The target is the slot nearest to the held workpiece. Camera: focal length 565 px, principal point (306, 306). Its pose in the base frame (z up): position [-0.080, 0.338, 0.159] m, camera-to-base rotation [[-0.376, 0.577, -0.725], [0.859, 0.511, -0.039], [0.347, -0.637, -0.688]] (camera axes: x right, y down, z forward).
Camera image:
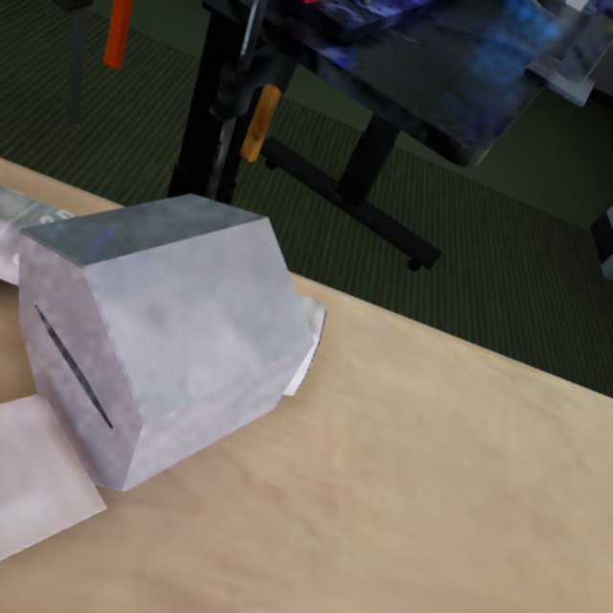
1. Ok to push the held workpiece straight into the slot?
No. Tilt the held workpiece's back end 5° toward the bottom of the picture and 12° to the far side, pivoting on its leading end. Move the held workpiece 20 mm toward the top of the picture and 17 mm to the near side. Then push it straight in.
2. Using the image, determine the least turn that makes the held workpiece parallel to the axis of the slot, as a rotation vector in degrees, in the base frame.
[6, 12, -1]
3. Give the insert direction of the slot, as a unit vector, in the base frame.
[-0.90, 0.43, 0.00]
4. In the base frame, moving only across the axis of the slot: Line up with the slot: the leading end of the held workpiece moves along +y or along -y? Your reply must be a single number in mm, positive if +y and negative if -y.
-9
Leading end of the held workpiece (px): (73, 448)
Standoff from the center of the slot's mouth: 3 mm
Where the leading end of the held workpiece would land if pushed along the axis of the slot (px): (83, 444)
